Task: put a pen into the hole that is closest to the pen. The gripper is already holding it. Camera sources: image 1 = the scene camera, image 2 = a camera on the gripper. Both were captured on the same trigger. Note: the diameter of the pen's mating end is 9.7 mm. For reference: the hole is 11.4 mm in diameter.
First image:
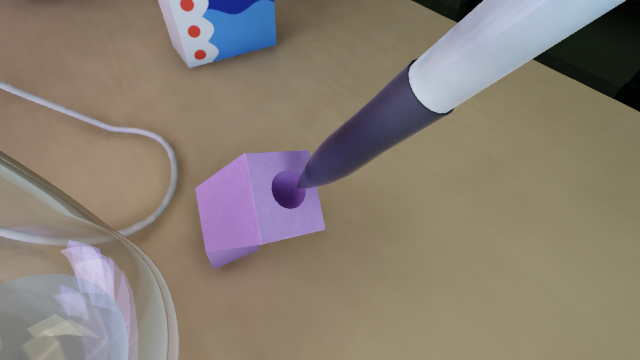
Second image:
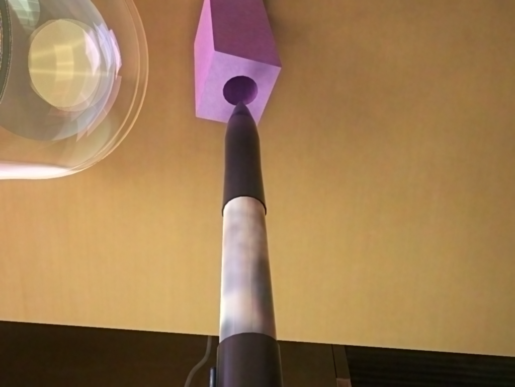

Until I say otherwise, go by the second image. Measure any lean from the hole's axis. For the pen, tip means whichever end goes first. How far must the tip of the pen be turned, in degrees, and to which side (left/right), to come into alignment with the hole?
3 degrees, left

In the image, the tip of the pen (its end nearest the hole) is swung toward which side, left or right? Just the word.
right

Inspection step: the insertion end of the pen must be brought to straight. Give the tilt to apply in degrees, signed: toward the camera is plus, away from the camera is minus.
9°

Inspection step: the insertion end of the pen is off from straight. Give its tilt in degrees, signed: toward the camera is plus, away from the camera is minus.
-9°

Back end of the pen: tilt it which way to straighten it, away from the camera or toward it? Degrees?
Away from the camera, 9°
